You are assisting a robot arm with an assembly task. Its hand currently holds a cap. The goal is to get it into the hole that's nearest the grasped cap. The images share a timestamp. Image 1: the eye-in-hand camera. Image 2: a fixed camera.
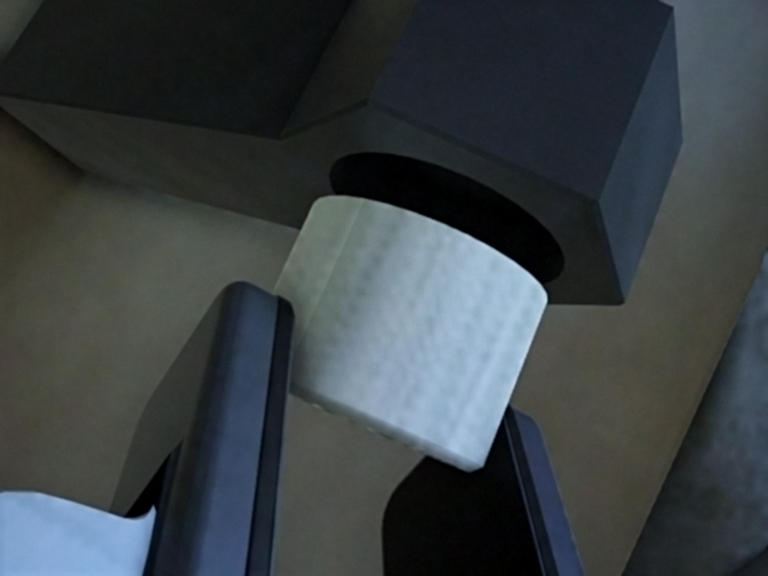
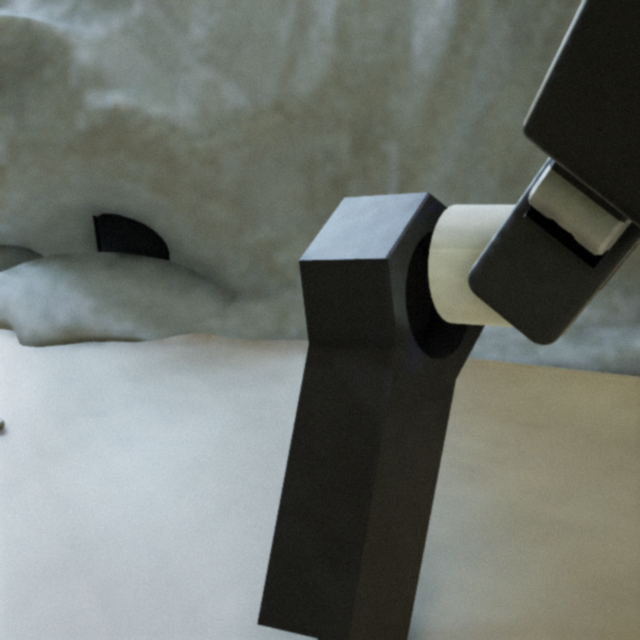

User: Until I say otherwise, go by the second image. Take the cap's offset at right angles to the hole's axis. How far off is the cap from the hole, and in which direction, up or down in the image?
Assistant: 7 mm up

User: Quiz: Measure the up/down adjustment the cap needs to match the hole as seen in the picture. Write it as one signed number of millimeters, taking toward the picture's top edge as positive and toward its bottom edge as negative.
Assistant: -7 mm

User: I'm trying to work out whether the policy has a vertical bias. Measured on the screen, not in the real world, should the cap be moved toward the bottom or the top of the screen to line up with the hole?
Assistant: Bottom

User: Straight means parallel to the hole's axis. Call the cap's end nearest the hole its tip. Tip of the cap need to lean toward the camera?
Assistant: No

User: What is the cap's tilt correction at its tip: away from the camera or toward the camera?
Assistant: The tip needs 3.7° away from the camera.

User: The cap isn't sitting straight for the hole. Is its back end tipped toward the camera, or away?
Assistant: Away

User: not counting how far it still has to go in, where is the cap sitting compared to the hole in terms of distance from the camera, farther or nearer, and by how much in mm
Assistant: nearer, 6 mm

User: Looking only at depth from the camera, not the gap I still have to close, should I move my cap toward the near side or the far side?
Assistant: Toward the far side.

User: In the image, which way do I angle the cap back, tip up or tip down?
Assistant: Tip down
